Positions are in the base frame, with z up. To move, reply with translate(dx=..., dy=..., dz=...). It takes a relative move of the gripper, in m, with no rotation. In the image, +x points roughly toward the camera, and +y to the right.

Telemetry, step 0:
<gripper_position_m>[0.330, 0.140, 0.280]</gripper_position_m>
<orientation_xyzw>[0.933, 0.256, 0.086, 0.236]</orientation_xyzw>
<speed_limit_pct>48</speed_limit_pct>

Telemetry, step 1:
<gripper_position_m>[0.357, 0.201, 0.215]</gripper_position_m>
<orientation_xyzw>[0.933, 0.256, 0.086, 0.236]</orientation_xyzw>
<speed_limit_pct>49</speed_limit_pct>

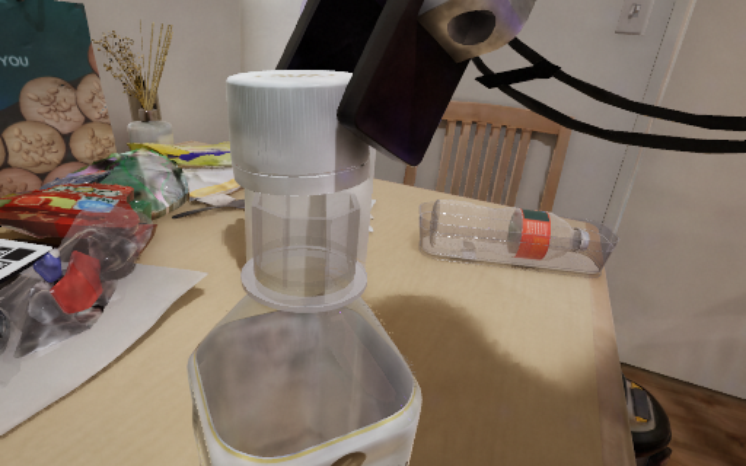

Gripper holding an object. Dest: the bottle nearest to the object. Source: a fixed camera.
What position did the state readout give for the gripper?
[0.357, 0.201, 0.215]
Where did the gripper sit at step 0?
[0.330, 0.140, 0.280]
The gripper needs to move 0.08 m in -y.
translate(dx=0.000, dy=-0.080, dz=0.000)
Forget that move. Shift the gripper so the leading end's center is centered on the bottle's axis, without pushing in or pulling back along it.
translate(dx=0.001, dy=0.001, dz=0.000)
